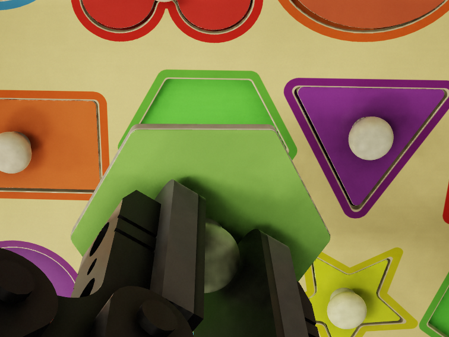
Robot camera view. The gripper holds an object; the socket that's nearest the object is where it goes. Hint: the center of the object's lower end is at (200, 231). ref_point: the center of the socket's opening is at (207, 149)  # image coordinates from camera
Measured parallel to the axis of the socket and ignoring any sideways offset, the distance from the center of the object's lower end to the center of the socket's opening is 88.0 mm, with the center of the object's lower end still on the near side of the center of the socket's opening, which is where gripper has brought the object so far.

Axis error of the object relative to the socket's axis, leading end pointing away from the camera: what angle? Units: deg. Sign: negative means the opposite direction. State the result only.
-1.4
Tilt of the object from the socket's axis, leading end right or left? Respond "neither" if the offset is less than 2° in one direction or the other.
Left
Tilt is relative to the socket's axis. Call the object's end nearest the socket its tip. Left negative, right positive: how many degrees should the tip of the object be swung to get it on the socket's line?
4.4°
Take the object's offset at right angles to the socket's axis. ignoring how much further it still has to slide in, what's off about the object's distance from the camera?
it's too close
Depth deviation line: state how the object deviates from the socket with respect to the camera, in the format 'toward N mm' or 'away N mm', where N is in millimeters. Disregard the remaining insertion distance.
toward 12.8 mm
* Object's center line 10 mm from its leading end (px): (203, 255)
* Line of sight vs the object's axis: 27.2°
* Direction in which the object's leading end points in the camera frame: [-0.03, -0.45, 0.89]
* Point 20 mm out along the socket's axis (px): (206, 171)
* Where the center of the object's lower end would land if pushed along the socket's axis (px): (207, 110)
